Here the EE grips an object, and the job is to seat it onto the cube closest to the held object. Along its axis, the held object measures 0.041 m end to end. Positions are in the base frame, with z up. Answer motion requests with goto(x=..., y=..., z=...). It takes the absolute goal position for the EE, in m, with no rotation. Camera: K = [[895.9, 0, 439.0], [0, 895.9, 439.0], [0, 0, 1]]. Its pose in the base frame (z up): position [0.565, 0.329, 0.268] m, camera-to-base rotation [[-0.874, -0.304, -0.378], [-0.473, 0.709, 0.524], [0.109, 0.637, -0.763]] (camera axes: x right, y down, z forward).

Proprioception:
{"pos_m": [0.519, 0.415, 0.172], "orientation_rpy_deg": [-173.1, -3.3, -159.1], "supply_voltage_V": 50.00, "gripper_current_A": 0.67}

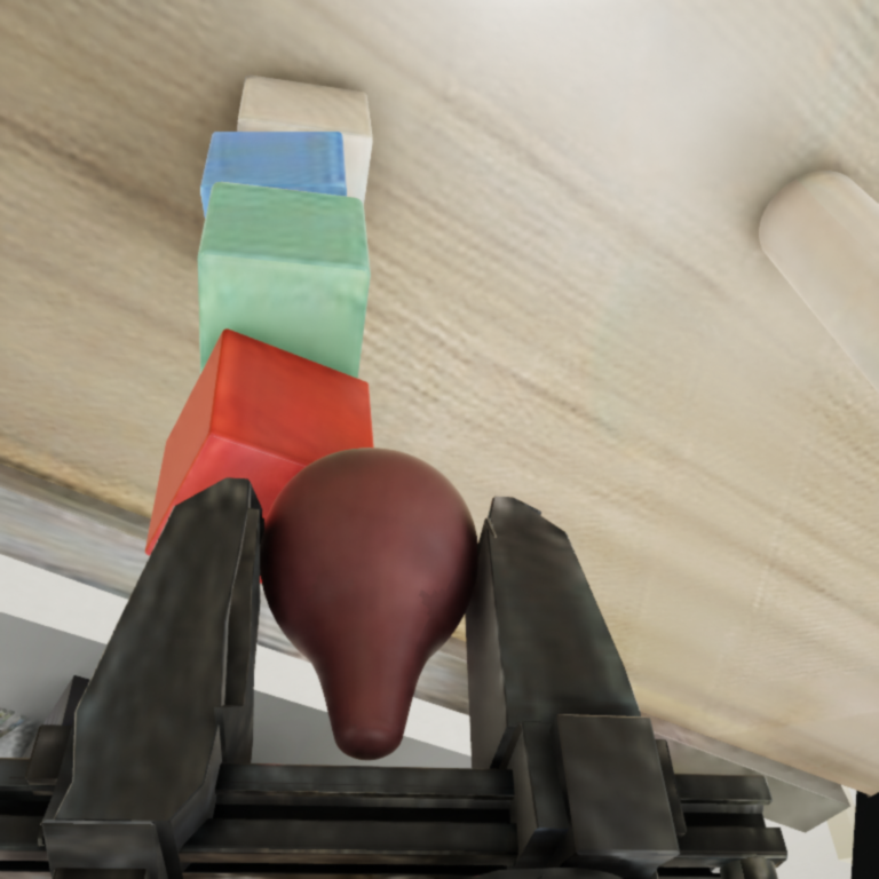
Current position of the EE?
[0.519, 0.415, 0.172]
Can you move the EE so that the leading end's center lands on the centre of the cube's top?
goto(x=0.532, y=0.429, z=0.166)
